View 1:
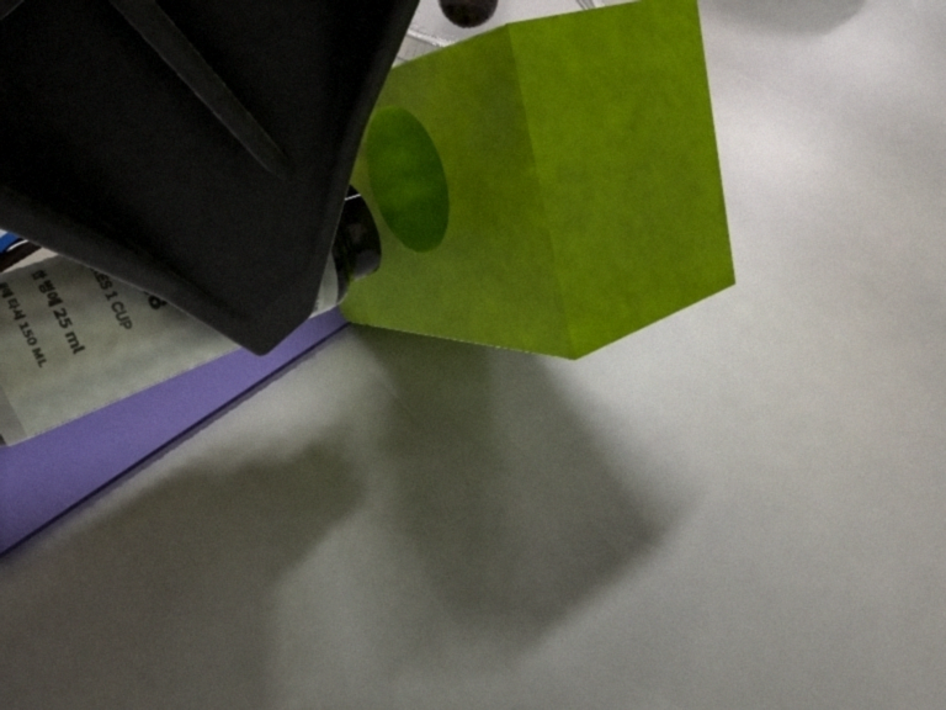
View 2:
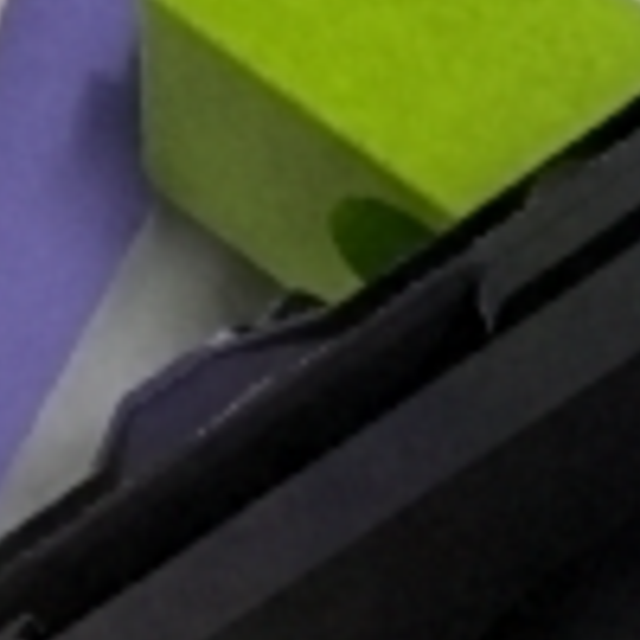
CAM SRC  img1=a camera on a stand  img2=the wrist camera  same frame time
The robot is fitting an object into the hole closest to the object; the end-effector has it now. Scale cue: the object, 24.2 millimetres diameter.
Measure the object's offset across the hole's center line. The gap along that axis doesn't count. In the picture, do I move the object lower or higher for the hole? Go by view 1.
Move it higher in the picture.
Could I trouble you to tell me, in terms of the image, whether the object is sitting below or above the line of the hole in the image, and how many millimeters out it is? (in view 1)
Below, 5.5 mm
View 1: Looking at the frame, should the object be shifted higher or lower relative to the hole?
Higher
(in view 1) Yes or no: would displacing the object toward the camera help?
Yes
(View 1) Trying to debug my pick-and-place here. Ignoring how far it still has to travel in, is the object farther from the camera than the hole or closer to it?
Farther
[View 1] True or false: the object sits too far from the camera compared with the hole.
True
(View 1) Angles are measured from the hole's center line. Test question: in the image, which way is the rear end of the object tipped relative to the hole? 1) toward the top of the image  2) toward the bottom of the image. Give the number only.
2
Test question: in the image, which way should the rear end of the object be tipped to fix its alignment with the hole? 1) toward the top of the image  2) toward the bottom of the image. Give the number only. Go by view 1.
1
